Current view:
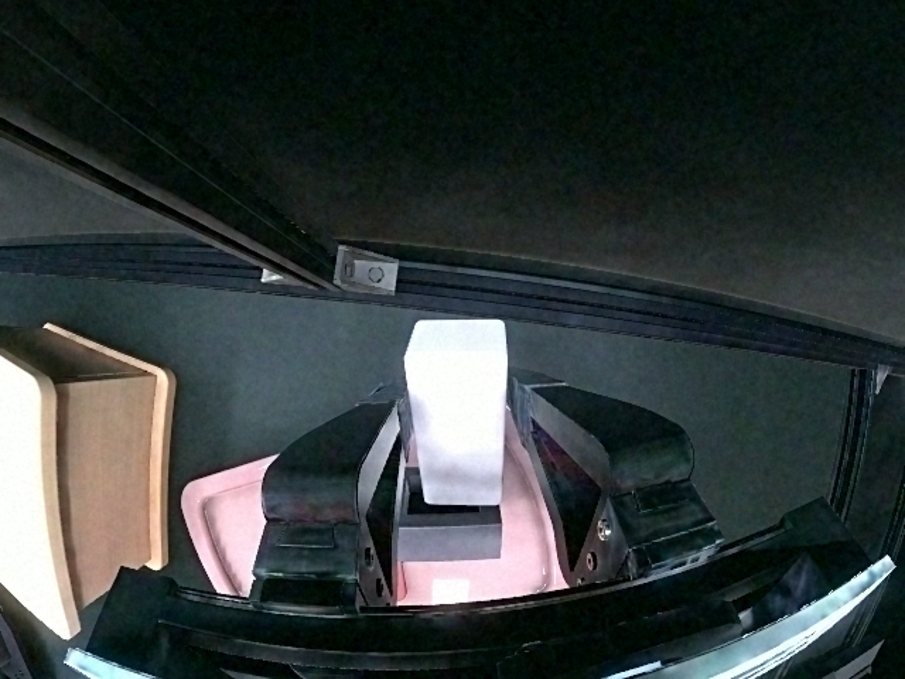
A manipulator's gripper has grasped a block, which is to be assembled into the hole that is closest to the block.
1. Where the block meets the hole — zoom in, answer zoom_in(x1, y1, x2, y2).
zoom_in(310, 240, 630, 560)
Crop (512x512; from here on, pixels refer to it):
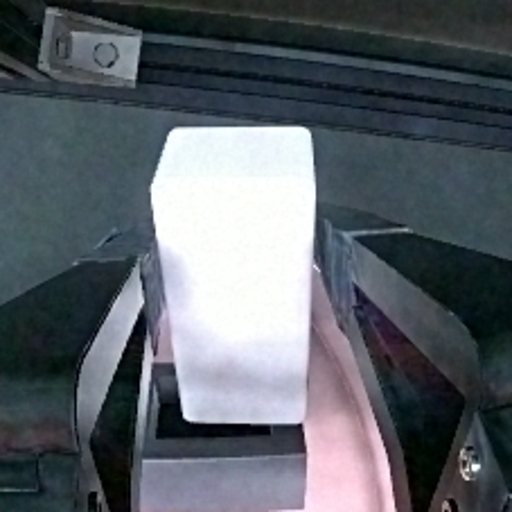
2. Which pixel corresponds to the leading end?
(246, 390)
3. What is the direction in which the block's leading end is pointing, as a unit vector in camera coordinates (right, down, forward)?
[0.05, 0.87, 0.49]
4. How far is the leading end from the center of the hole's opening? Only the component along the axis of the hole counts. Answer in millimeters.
4.5 mm
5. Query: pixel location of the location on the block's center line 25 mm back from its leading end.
(243, 324)
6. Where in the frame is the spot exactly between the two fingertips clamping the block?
(235, 221)
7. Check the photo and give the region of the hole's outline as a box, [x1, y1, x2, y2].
[148, 372, 273, 438]
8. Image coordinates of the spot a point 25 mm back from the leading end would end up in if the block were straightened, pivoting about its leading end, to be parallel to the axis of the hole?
(244, 315)
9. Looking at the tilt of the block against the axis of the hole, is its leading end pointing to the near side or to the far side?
far side
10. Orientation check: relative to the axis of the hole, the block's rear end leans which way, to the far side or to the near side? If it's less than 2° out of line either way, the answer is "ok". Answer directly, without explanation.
near side
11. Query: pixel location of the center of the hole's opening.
(210, 404)
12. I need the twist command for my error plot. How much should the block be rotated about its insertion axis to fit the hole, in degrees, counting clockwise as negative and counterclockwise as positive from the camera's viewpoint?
5°
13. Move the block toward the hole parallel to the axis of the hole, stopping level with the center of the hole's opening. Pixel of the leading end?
(247, 402)
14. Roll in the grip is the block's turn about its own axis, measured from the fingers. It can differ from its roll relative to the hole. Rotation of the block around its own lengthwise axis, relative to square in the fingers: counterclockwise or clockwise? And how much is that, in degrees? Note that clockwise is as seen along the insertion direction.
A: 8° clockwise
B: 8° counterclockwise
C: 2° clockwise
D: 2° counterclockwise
A
